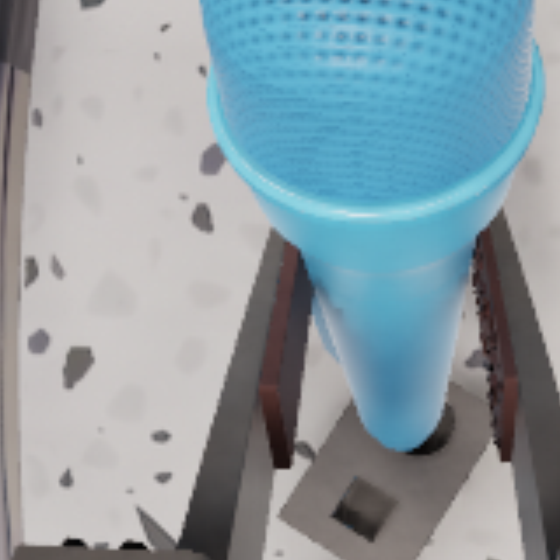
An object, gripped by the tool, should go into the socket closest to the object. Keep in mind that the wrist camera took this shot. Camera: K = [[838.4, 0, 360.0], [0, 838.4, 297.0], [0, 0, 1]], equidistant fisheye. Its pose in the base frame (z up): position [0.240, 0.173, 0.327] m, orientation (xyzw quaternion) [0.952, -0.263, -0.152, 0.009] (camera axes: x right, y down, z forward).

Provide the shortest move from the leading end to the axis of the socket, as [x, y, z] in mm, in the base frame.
[5.8, -3.0, -1.6]
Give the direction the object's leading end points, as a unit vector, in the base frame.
[-0.41, -0.32, -0.85]
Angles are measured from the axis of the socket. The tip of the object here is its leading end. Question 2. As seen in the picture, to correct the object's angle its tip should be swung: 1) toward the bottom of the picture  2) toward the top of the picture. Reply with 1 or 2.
2
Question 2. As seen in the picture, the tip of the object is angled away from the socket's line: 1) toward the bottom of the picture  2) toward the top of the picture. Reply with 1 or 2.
1
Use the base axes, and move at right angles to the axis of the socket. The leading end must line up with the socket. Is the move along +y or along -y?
-y
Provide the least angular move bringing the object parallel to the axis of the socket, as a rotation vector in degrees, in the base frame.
[9, -6, -2]
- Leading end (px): [401, 421]
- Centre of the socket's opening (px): [419, 421]
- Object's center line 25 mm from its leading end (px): [400, 403]
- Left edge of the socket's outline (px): [385, 421]
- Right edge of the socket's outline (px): [454, 420]
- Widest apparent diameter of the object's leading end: 61 px
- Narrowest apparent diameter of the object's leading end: 59 px
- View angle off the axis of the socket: 3.6°
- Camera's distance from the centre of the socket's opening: 31.6 cm
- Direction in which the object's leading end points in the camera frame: [0.07, 0.40, 0.92]
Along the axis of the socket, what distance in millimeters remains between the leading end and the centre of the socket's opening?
Can't tell exactly when looking along the axis: probably 0 to 31 mm. A look from the side would help.
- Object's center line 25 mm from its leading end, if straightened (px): [400, 417]
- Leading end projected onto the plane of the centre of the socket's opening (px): [402, 422]
